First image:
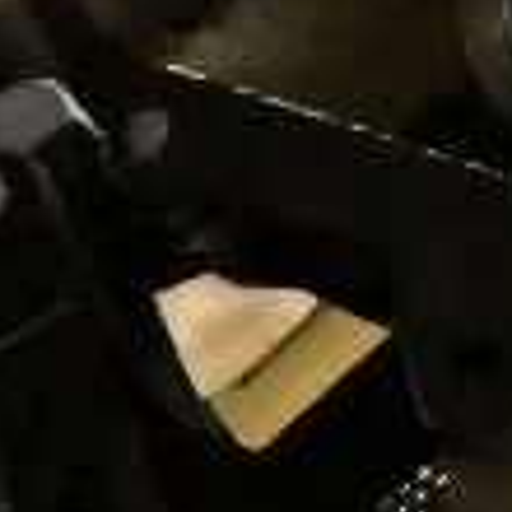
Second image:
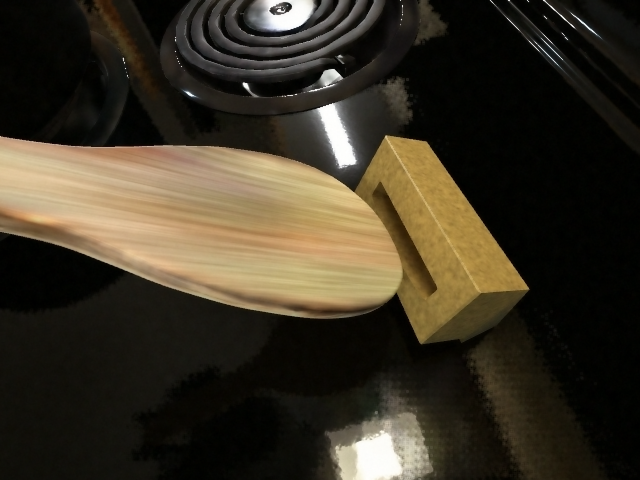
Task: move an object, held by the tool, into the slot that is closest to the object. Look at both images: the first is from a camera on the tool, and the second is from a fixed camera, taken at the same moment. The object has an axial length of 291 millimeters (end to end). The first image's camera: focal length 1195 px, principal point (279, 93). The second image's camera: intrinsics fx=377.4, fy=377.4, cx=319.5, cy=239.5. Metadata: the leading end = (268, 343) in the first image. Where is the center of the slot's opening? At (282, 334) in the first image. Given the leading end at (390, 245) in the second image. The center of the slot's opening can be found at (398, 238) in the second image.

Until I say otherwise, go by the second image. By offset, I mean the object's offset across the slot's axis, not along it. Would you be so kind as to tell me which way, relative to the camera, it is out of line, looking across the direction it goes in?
Toward the camera
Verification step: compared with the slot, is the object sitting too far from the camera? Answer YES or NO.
NO
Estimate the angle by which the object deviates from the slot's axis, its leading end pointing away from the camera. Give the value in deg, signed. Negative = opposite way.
9
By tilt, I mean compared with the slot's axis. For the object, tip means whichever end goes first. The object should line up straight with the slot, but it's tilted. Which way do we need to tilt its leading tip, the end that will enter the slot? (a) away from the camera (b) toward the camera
b
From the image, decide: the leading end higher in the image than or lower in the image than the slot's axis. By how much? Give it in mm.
Lower, 2.6 mm
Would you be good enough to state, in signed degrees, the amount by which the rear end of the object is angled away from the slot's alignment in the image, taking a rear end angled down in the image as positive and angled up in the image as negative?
-8°
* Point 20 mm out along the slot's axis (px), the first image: (264, 320)
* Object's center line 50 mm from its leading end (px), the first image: (236, 327)
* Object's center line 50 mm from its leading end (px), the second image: (263, 222)
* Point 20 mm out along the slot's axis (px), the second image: (352, 237)
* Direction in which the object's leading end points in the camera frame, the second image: [0.82, 0.14, 0.56]
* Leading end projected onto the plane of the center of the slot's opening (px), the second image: (407, 245)
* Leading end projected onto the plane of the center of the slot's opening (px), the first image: (275, 348)
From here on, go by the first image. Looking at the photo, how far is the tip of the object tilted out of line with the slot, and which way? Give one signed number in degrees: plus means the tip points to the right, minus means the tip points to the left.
-7°
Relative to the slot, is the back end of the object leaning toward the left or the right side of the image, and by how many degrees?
Toward the right side, 7 degrees
